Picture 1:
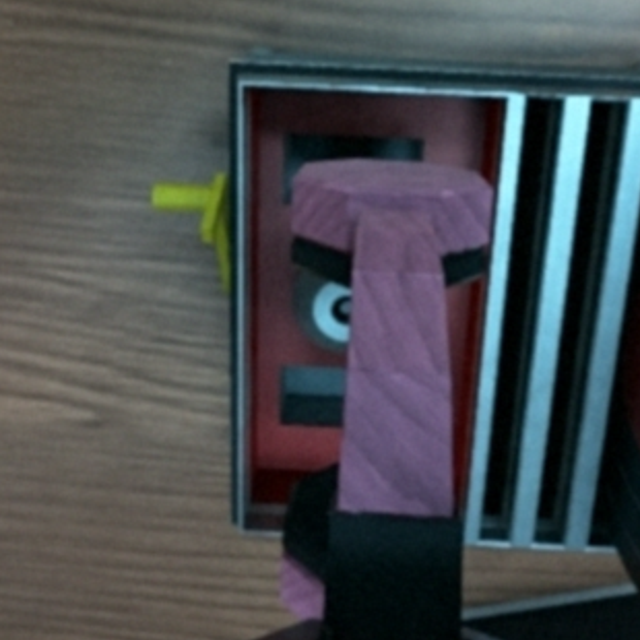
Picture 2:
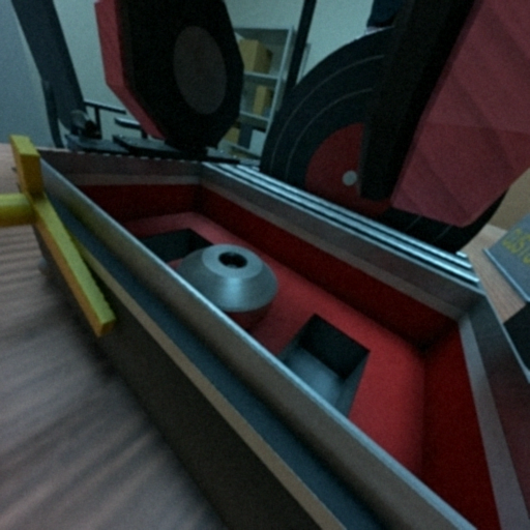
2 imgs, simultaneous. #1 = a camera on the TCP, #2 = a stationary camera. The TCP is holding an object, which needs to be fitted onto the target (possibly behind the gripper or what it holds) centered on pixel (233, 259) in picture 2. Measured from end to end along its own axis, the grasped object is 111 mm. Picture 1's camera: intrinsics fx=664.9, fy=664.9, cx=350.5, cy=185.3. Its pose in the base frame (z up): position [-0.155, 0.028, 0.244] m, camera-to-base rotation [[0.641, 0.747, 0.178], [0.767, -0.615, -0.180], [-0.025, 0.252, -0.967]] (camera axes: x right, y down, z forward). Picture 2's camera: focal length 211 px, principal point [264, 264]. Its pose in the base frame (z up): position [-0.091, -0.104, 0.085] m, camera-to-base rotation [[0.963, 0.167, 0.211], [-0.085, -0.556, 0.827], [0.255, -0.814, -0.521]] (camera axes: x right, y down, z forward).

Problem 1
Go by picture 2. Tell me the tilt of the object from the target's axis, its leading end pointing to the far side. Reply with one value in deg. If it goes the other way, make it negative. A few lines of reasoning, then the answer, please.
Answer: If it were straight, the object would be seen about 83° from end-on
It's seen about 85° from end-on
Its tail end leans 85 - 83 = 2° to the far side, so its leading end points to the near side
Answer: -2
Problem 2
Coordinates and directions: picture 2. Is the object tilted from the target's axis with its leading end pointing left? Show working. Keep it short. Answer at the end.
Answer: Leading end at [264, 165]
30 mm back along its center line: [285, 38]
If it were straight, that would be at [294, 39]
The difference has a component of 8.5 px left
At about 4.0 px/mm, that's 8.5 / 4.0 = 2.1 mm
Its tail end leans asin(2.1 / 30) = 4° that way, so its leading end points right
Answer: no
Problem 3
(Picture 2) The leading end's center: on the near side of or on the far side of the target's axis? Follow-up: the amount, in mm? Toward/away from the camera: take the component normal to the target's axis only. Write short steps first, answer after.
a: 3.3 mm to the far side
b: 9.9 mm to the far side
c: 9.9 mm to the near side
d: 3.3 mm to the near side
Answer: Picture 2: leading end at [264, 165], target at [233, 259]
Picture 1: leading end at [378, 351], target at [346, 310]
Let g be the gap along the axis, d the offset away from picture 2's camera, and s the offset to the right in picture 2
s ≈ 3.2 mm
In picture 2 it looks 32.4 mm out along the axis: 0.85 g + 0.53 d - 0.01 s = 32.4
In picture 1 it looks 10.5 mm out along the axis: 0.43 g - 0.56 d + 0.71 s = 10.5
Solving: g = 32.0 mm, d = 9.9 mm
Answer: b
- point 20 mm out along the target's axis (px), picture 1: [344, 339]
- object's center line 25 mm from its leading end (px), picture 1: [379, 394]
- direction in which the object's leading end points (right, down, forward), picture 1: [0.03, -0.17, 0.98]
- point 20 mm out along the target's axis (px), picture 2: [244, 207]
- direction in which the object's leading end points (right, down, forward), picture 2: [-0.19, 0.85, 0.50]
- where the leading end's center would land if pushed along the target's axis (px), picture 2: [244, 249]
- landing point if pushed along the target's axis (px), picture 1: [377, 302]
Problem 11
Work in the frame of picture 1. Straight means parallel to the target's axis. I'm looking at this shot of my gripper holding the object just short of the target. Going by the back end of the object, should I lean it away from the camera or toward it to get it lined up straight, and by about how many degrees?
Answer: Away from the camera, 5°
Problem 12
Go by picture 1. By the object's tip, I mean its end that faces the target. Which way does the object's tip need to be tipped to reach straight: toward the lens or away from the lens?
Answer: Toward the lens, by 5°.
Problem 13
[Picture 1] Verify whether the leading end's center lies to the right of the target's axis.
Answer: yes
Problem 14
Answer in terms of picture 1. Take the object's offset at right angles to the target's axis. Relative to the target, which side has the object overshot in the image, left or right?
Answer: Right
